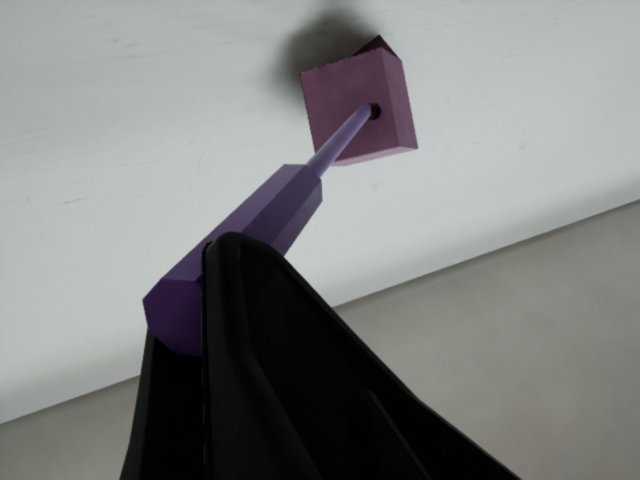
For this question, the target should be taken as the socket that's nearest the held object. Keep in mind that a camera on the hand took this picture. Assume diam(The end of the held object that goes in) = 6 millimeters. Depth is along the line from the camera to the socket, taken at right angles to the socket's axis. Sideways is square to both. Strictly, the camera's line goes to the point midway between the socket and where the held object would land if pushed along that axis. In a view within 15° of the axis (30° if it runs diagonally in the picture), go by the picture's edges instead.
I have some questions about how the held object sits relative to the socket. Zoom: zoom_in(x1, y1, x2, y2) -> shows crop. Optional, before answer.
zoom_in(310, 40, 410, 140)
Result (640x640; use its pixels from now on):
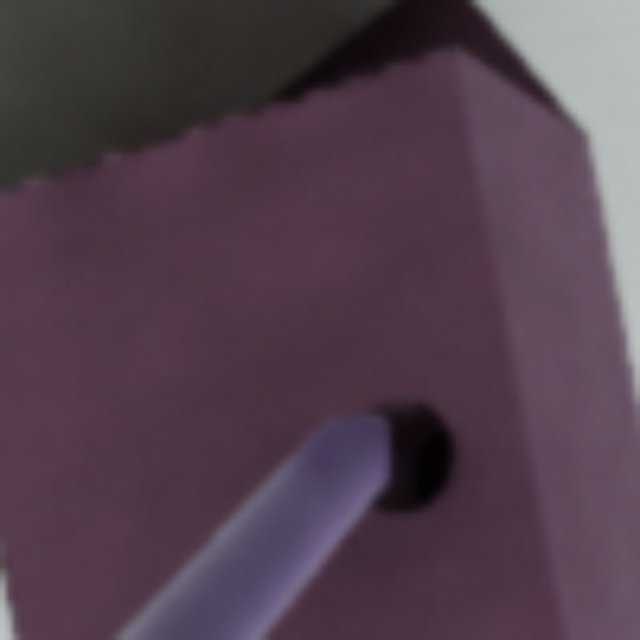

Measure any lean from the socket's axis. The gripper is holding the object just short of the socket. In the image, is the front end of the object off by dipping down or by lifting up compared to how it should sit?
up

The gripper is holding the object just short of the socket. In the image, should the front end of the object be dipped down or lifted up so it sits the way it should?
down

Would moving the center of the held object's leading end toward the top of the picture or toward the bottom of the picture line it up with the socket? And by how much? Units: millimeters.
down, 1.5 mm

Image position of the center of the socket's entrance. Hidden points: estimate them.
(399, 456)

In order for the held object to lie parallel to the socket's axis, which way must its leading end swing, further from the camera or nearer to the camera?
nearer

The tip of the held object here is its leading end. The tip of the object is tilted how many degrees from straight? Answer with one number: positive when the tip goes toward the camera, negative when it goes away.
-14°

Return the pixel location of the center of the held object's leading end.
(376, 427)

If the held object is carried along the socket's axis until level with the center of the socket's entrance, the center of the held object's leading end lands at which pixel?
(390, 431)

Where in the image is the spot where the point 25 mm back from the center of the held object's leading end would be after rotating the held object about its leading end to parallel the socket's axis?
(258, 388)

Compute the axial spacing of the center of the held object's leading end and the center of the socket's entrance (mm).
3.3 mm

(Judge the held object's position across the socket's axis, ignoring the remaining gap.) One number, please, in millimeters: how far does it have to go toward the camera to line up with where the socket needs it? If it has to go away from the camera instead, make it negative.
+1.2 mm

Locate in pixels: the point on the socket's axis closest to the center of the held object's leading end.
(385, 452)
